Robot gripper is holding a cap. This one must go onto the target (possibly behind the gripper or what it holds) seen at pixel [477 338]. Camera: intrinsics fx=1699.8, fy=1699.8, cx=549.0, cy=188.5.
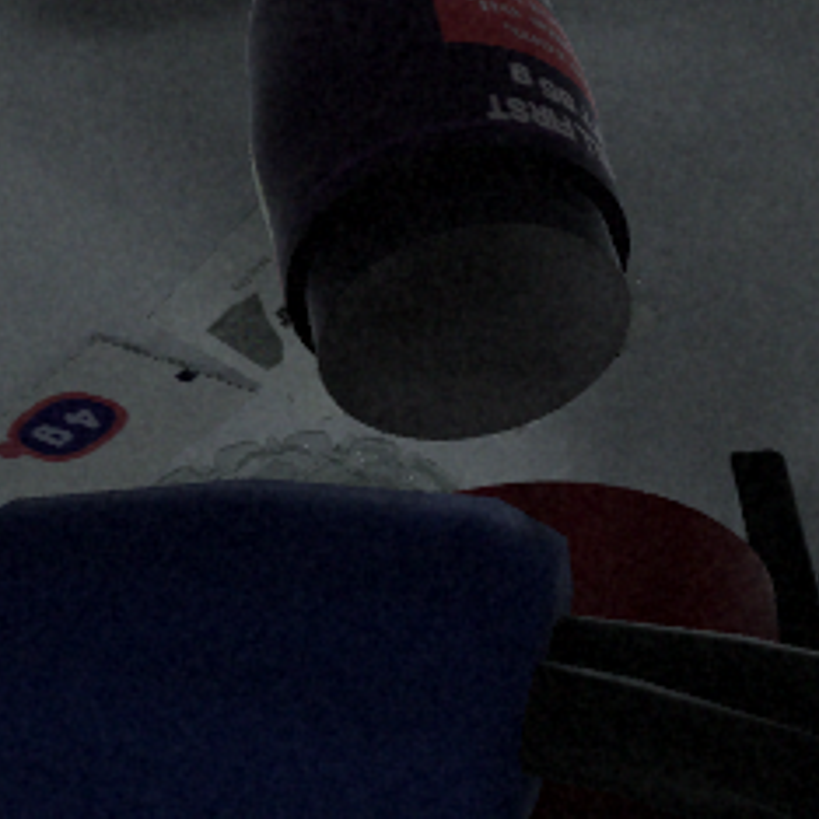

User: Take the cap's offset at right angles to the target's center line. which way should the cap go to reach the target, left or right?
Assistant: right
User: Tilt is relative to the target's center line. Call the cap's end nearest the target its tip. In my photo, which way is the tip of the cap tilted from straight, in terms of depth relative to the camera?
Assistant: Away from the camera
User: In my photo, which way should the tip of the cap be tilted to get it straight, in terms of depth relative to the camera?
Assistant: Toward the camera
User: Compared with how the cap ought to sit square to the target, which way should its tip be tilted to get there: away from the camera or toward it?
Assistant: Toward it
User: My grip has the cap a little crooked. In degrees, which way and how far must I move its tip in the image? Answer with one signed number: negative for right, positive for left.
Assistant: 9.6°
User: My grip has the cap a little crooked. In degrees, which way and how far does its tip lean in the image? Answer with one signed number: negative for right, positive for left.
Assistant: -9.6°
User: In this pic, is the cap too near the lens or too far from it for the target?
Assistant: Too near
